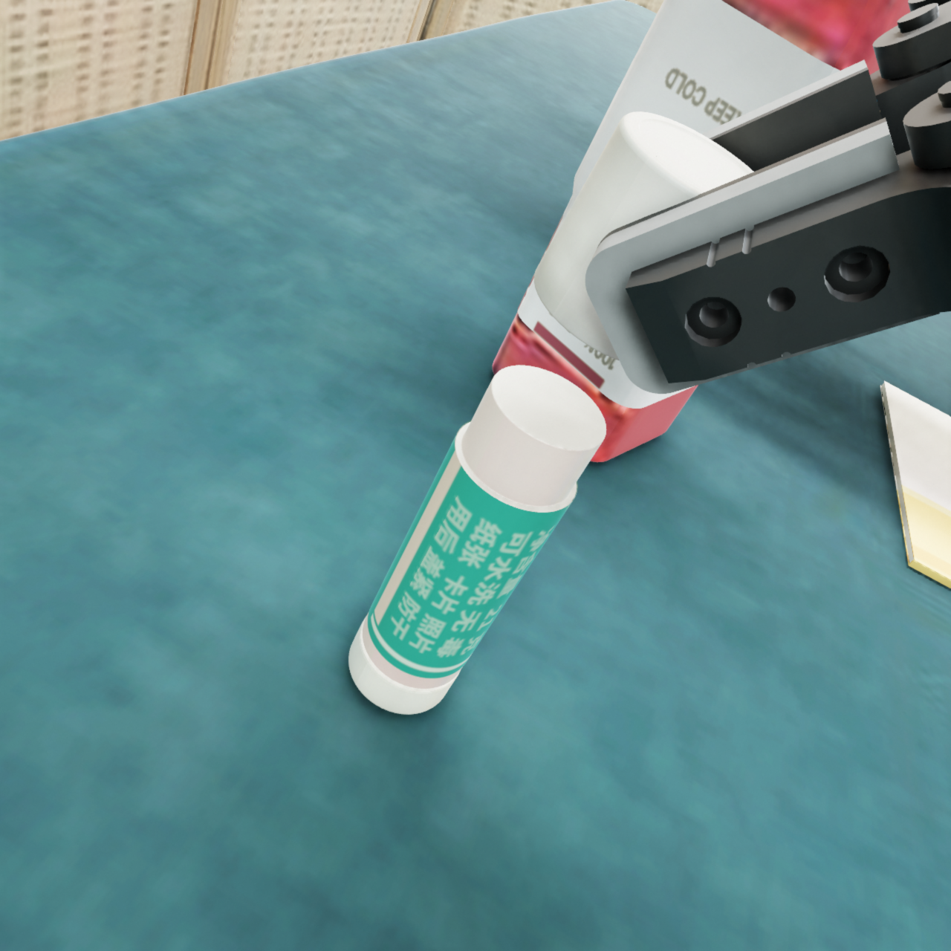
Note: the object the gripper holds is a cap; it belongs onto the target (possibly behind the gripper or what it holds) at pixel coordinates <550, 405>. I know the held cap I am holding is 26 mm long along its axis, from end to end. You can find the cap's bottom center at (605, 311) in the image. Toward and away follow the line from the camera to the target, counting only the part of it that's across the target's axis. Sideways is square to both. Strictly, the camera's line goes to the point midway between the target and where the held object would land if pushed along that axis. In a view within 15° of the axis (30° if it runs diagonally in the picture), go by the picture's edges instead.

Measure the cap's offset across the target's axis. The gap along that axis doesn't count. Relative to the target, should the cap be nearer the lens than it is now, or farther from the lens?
Farther
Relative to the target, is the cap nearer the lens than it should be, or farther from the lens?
Nearer
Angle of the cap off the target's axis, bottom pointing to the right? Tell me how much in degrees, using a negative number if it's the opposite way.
-3
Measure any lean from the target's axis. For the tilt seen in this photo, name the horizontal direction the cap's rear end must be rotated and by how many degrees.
Left, 3°
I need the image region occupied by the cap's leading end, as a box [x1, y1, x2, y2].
[533, 260, 675, 367]
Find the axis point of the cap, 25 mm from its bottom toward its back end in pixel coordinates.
(699, 168)
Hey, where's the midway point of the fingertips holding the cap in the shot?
(675, 260)
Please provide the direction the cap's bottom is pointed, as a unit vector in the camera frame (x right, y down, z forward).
[-0.41, 0.65, 0.63]
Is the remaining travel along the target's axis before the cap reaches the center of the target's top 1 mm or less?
no
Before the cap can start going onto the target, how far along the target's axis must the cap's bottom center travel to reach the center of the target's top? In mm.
21.4 mm
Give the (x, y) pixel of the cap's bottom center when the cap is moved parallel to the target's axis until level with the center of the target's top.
(547, 414)
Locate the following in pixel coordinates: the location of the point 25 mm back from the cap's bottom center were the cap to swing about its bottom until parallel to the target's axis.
(690, 161)
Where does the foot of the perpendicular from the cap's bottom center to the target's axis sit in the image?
(607, 303)
